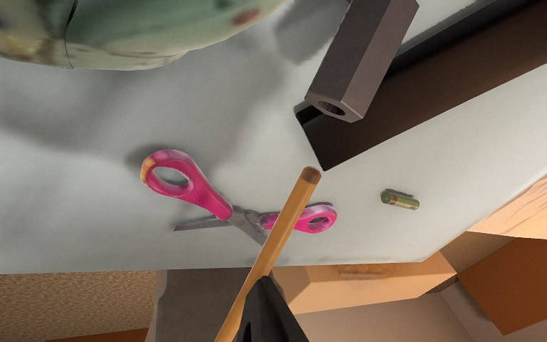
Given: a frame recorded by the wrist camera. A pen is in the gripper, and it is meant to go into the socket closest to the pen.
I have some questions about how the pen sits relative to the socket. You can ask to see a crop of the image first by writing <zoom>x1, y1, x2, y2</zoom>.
<zoom>220, 50, 430, 260</zoom>
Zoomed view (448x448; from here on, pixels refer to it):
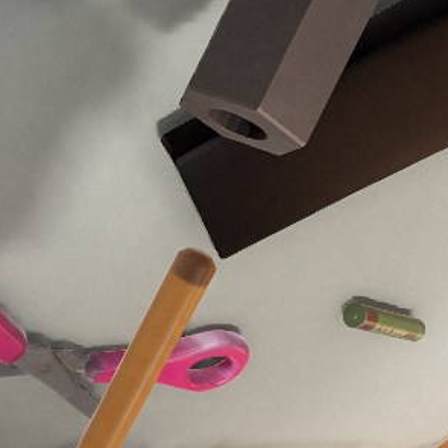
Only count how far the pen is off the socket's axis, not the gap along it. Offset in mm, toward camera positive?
2.0 mm
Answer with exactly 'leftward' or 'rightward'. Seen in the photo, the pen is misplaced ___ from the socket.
rightward
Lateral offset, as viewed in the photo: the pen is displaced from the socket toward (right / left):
Right
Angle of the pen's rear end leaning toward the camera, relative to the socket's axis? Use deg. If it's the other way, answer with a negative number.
-15
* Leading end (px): (200, 253)
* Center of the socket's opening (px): (237, 124)
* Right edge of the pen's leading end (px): (220, 263)
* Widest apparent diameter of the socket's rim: 65 px
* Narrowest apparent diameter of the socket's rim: 17 px
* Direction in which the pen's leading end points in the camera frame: [0.40, -0.86, -0.31]
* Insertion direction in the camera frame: [0.44, -0.90, -0.06]
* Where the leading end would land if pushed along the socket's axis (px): (261, 132)
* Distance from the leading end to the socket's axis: 4.7 mm
